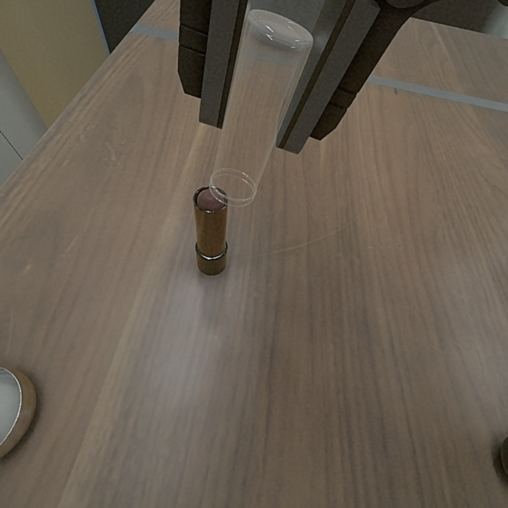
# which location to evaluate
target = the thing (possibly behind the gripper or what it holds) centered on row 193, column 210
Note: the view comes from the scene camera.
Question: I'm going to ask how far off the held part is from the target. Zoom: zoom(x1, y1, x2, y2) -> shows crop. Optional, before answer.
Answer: zoom(170, 140, 310, 280)
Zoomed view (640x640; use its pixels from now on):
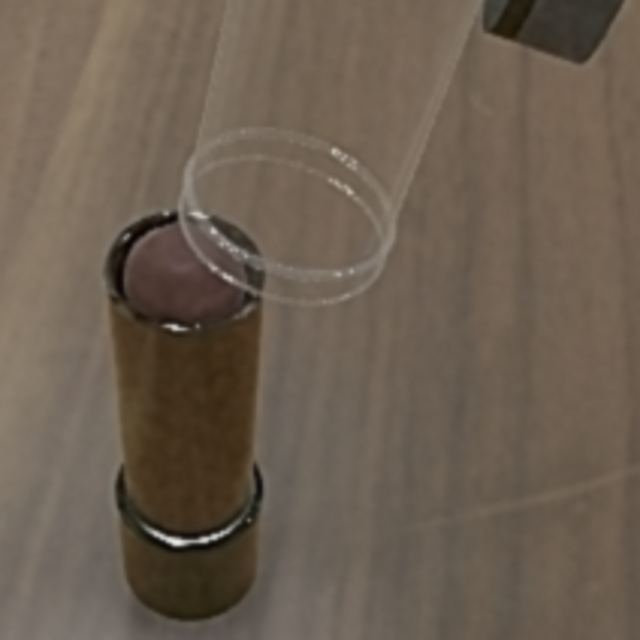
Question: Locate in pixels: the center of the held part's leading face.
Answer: (283, 229)
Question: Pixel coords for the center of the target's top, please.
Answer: (184, 246)
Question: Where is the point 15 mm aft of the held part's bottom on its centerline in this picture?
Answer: (329, 78)
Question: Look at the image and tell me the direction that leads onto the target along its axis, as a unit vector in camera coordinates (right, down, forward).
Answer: [-0.12, 0.50, 0.86]
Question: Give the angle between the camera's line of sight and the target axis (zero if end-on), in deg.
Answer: 42.1 degrees
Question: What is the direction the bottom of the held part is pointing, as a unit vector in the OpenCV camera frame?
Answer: [-0.29, 0.58, 0.76]
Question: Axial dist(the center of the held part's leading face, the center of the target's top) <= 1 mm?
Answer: No
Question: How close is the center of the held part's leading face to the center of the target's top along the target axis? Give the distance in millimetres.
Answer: 8.1 mm
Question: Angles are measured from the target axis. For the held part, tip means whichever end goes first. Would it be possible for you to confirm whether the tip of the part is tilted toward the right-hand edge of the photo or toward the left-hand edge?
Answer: It is tilted toward the left-hand edge.
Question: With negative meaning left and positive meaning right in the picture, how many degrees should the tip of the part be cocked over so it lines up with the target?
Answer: 10.1°
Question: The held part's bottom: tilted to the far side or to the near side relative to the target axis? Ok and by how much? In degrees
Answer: Near side, 6.6 degrees
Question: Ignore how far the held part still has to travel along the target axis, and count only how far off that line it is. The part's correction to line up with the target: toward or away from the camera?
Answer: Away
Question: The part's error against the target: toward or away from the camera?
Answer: Toward
